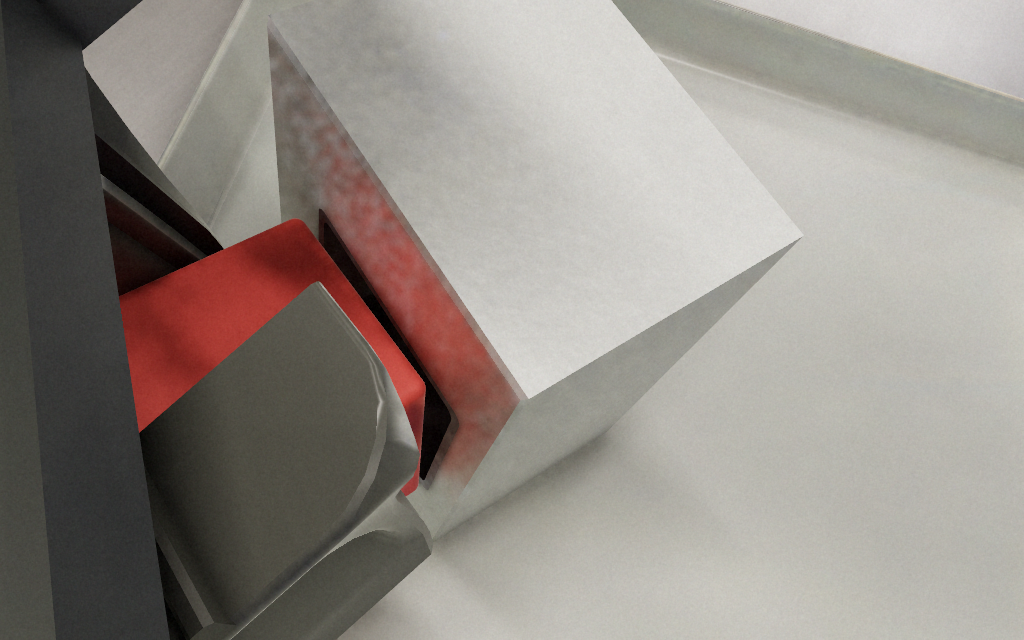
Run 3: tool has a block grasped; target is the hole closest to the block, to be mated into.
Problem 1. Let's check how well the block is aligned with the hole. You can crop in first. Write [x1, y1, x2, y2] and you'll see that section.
[30, 10, 620, 600]
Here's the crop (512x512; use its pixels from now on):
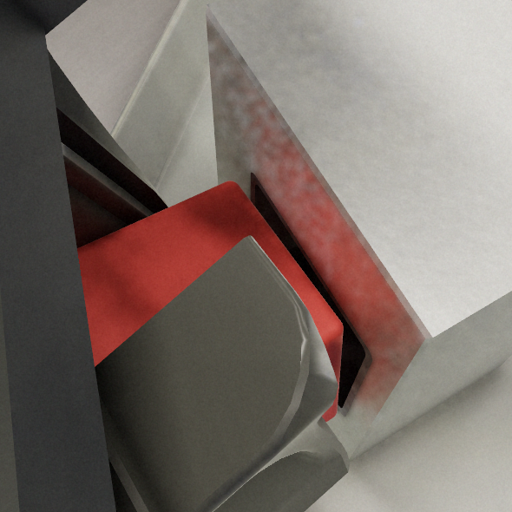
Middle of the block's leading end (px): (290, 302)
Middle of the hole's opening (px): (302, 305)
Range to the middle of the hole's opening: 14.7 cm
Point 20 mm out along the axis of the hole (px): (206, 356)
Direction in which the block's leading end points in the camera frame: [0.80, -0.45, 0.40]
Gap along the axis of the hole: 2.6 mm
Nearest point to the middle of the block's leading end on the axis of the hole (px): (290, 311)
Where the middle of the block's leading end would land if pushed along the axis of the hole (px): (302, 296)
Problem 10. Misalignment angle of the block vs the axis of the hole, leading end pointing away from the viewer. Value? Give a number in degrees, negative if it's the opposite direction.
1
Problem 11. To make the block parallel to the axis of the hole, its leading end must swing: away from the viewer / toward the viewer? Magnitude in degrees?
Toward, 1°
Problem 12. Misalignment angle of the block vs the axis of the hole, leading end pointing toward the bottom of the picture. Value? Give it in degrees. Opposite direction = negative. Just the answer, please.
-1
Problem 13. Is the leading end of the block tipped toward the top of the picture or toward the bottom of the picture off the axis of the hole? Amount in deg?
Up, 1°
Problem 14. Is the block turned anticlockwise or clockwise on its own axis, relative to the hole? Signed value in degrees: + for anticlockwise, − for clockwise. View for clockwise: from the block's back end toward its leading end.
9
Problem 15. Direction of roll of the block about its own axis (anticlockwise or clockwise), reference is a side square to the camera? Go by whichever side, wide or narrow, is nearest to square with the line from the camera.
Anticlockwise
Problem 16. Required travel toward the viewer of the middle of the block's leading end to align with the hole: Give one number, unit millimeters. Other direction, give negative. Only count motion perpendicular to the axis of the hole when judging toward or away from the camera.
-3.7
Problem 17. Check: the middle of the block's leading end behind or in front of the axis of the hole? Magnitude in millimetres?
In front, 3.7 mm
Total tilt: 1°
